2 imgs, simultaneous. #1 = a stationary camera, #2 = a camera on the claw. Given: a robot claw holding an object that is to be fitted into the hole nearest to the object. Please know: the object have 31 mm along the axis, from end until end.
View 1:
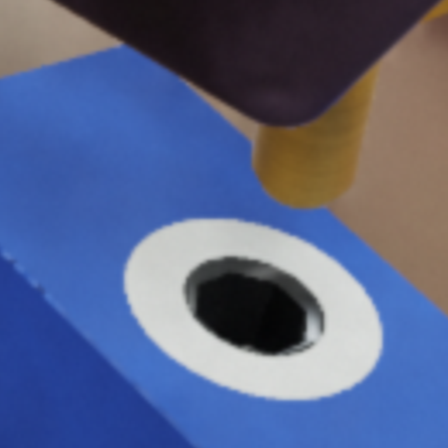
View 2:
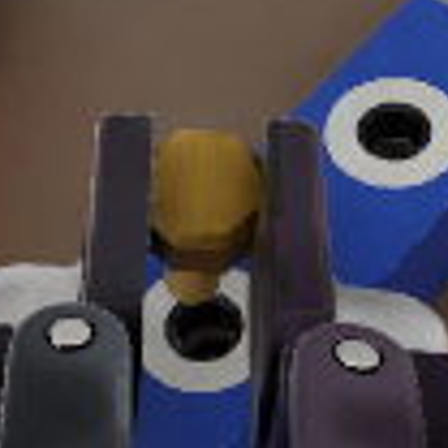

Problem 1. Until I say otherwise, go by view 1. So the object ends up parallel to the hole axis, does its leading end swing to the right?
no

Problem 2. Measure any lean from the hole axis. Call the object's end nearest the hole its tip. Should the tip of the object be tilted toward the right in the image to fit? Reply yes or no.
no

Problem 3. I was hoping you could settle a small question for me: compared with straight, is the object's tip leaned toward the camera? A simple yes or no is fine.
No

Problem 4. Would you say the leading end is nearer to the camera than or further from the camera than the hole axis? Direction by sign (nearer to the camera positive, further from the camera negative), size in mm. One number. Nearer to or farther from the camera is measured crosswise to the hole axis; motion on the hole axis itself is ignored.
0
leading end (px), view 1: (300, 181)
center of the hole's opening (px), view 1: (255, 305)
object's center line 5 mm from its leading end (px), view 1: (309, 134)
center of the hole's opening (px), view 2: (203, 326)
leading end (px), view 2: (191, 282)
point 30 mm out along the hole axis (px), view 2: (177, 210)
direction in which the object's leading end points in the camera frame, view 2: [0.02, 0.47, 0.88]
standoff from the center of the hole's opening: 12 mm
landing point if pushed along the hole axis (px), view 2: (201, 327)
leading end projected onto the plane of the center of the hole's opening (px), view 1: (254, 302)

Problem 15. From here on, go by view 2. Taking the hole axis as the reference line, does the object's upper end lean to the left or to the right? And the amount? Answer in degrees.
8° right

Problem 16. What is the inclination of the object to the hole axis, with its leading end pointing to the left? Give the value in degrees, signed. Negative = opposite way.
+8
